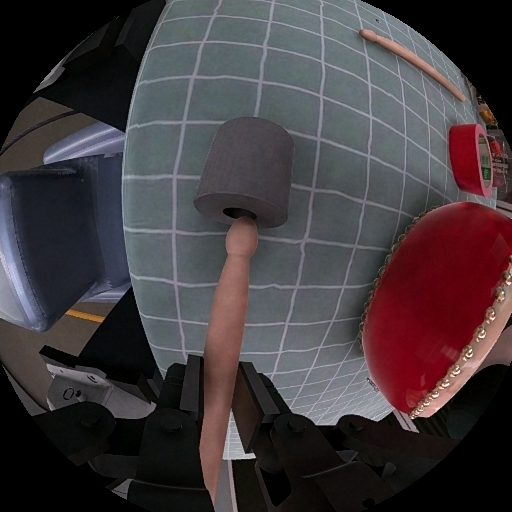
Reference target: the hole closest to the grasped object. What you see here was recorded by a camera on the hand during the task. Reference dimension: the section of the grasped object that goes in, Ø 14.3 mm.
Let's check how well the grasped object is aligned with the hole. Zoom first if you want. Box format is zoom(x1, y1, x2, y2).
zoom(160, 190, 330, 360)
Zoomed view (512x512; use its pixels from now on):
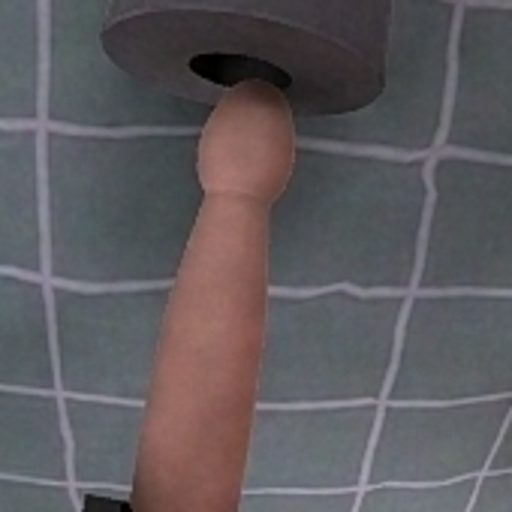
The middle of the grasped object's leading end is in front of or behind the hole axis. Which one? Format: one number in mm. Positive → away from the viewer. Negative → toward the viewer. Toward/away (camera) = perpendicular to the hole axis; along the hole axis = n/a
0.1
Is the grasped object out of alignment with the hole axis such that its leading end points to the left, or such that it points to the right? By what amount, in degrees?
1 degree right
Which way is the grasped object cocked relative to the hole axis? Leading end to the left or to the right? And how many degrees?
1 degree right
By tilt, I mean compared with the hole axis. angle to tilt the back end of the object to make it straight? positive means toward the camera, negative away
-8°
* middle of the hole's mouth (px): (239, 73)
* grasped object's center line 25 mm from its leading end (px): (229, 241)
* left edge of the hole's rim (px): (188, 64)
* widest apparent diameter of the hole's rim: 106 px
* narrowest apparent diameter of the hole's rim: 34 px
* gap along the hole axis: 1.2 mm
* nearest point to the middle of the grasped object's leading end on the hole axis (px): (238, 80)
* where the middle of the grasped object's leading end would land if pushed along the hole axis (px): (261, 77)
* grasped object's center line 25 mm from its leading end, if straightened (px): (232, 244)
